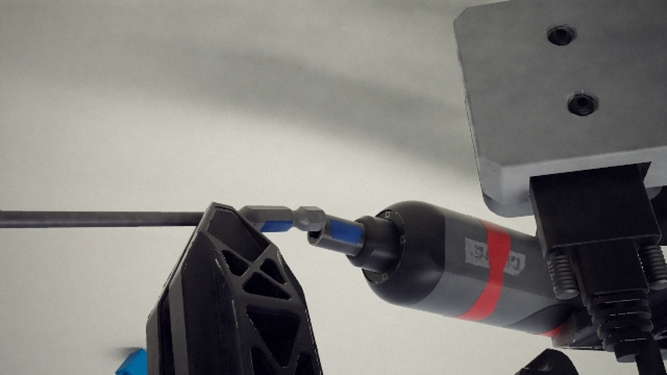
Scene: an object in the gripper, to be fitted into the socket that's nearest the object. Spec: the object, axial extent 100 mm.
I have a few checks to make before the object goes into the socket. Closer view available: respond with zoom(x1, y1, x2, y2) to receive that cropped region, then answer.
zoom(210, 100, 390, 280)
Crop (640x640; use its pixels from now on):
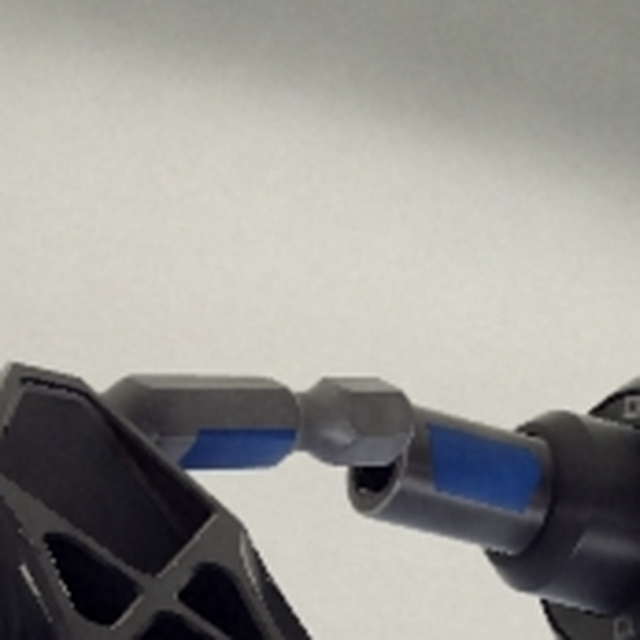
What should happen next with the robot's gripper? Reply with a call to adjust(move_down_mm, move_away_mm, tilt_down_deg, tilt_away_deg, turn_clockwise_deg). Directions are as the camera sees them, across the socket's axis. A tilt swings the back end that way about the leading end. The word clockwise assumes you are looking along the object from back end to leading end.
adjust(3.2, 8.1, -12, 15, 0)
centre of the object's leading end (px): (392,421)
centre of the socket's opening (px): (375,457)
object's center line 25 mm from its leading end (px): (137,422)
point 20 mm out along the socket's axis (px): (161,400)
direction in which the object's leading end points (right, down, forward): [0.73, 0.03, 0.68]
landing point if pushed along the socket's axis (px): (430,432)
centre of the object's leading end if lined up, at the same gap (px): (337,447)
